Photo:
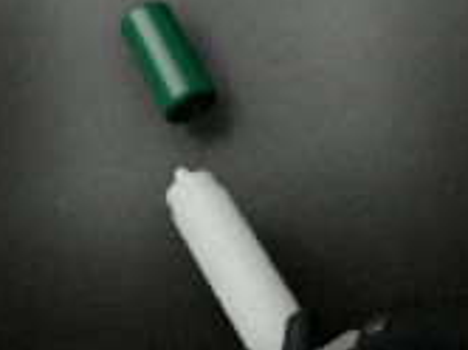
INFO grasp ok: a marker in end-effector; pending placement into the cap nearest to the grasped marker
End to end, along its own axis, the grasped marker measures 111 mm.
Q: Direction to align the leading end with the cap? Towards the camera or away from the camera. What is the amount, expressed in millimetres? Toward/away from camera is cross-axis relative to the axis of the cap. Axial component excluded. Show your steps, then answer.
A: Leading end at (179, 169), cap at (192, 108)
Gap along the axis ≈ 22.7 mm
Pushed straight in, it lands at (147, 107)
Its miss has a component of 21.9 px towards the camera
Scale that way ≈ 1.48 px/mm
Offset = 21.9 / 1.48 = 14.8 mm
=> 14.8 mm away
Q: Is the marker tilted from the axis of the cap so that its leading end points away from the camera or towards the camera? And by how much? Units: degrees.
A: 7° away
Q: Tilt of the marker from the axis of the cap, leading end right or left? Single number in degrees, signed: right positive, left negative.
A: -3
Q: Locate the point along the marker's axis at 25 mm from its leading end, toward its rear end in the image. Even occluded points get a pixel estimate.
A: (220, 238)
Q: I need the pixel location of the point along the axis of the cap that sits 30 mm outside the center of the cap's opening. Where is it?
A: (235, 186)
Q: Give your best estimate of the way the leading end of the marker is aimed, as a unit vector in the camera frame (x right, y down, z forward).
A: [-0.48, -0.74, 0.48]
